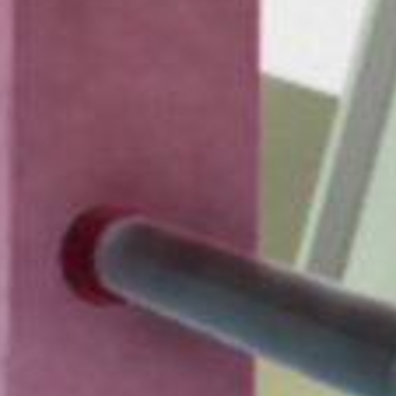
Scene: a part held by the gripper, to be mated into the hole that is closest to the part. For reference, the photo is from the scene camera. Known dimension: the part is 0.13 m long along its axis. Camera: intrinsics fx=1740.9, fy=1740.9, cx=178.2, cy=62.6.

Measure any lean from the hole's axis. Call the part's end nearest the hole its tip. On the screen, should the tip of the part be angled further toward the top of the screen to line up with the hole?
No
